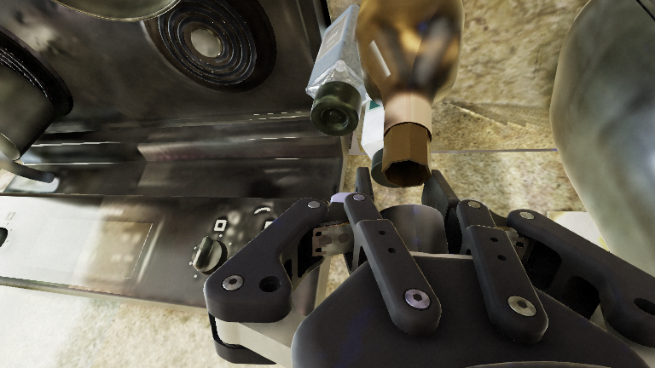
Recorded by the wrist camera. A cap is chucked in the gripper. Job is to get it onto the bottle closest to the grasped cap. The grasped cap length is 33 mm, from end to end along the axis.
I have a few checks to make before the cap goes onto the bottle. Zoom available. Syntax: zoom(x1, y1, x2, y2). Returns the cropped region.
zoom(330, 80, 500, 250)
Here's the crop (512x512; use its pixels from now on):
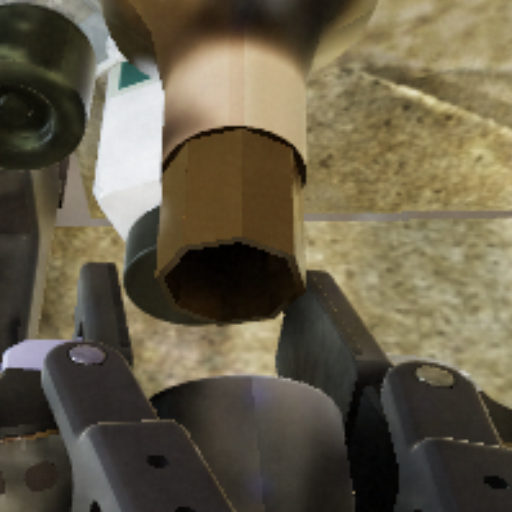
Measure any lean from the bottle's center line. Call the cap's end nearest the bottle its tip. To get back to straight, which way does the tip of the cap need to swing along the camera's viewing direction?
Away from the camera
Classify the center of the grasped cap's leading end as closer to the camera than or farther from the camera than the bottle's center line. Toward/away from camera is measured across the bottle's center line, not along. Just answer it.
Closer
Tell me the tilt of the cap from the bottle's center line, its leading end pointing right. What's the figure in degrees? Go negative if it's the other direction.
-5
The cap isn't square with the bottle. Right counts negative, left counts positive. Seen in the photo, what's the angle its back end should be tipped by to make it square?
5°
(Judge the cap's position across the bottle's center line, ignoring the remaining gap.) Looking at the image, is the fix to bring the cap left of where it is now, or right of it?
The fix is to bring it left.
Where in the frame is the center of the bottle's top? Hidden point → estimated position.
[230, 284]
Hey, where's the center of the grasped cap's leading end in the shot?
[232, 417]
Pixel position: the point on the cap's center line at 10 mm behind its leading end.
[237, 479]
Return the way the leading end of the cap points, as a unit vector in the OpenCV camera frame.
[0.06, -0.85, 0.52]
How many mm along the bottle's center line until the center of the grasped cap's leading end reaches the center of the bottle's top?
28.8 mm
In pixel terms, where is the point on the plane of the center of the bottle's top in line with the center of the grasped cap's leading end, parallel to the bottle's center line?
[234, 269]
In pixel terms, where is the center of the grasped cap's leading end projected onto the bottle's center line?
[227, 430]
